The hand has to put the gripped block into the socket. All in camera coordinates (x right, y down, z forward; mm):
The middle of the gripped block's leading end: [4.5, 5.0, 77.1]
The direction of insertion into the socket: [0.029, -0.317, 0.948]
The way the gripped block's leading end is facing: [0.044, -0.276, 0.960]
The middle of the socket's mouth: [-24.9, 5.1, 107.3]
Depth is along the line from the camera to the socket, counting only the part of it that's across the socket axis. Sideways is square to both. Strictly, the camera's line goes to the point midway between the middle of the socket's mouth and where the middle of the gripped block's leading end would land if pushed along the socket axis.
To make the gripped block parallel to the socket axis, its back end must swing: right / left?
right

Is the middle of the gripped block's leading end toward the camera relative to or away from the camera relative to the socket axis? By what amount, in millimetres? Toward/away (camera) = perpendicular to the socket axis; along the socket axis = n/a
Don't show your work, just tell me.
toward, 19.6 mm

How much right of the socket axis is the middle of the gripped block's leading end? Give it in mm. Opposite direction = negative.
+25.0

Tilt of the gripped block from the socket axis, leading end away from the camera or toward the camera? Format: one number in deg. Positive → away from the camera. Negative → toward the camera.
+2
